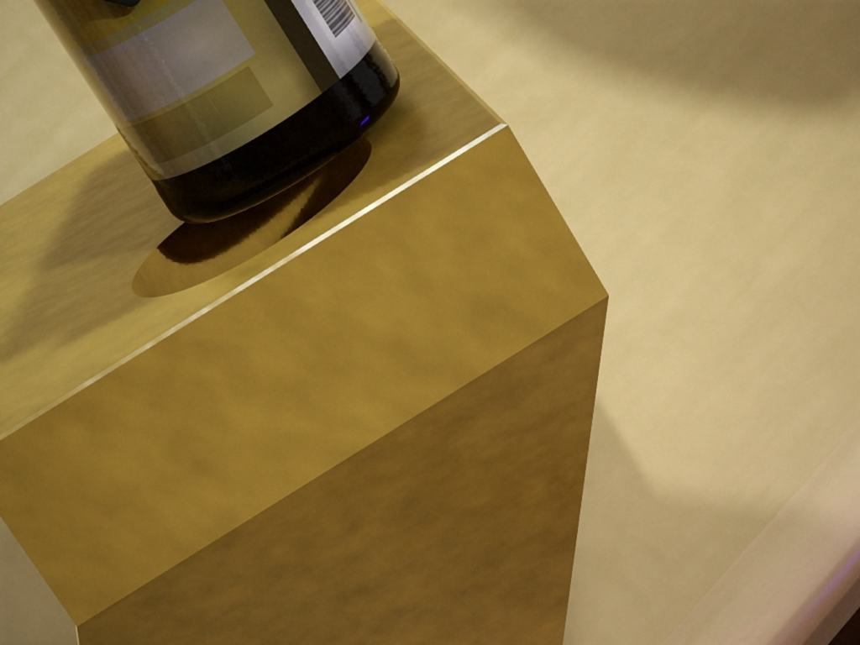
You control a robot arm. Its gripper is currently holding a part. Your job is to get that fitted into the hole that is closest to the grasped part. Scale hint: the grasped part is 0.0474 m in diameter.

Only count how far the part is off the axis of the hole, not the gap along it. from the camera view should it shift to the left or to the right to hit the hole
to the left

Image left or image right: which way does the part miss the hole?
Image right

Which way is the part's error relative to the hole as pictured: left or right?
Right

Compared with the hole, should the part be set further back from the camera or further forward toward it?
Further forward

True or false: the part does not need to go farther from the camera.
True

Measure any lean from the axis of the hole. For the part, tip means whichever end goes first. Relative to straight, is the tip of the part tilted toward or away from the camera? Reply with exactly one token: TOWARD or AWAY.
TOWARD

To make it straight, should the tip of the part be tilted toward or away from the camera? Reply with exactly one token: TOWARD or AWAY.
AWAY

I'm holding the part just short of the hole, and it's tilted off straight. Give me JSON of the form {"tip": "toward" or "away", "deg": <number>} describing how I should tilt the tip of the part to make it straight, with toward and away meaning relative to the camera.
{"tip": "away", "deg": 2}
